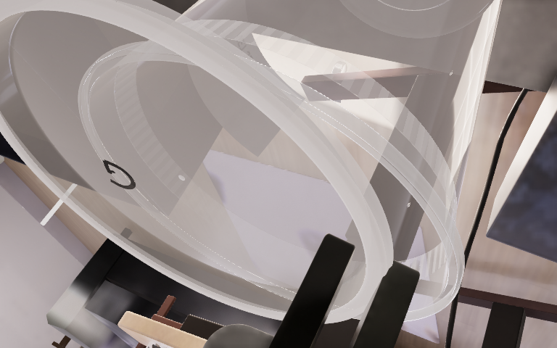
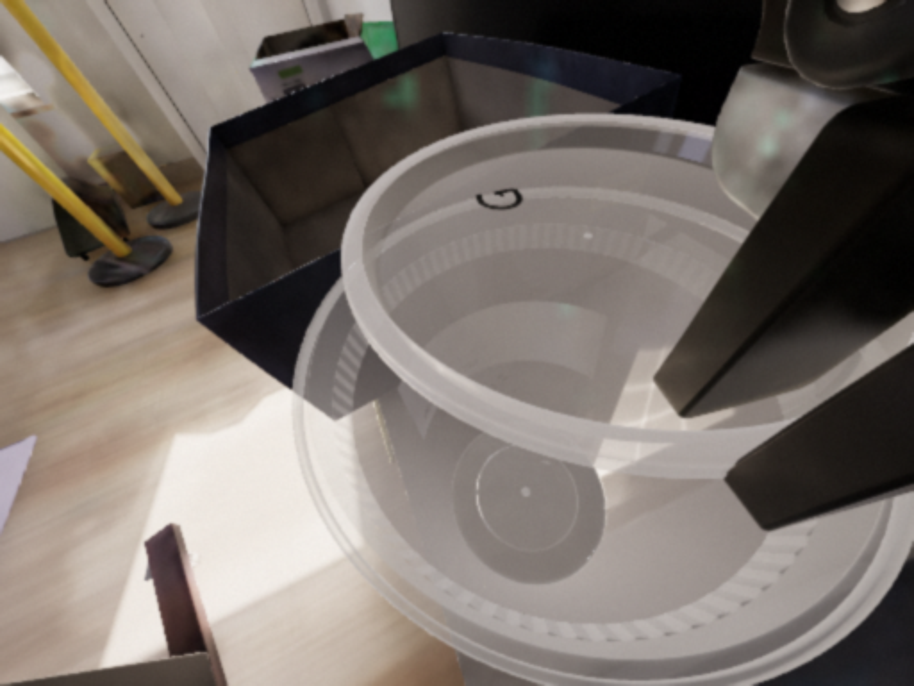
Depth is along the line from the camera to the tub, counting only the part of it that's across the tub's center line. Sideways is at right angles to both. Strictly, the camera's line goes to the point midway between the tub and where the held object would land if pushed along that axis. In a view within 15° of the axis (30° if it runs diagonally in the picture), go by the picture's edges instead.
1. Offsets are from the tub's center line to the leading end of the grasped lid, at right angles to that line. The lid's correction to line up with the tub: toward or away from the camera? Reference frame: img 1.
Away
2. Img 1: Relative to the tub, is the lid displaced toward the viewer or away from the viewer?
Toward the viewer
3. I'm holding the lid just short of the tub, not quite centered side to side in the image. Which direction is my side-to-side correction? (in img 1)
Rightward.
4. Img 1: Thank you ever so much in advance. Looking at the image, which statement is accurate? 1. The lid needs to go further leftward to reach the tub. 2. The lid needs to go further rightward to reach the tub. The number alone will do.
2
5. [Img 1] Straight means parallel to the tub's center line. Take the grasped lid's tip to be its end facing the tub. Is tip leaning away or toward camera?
away
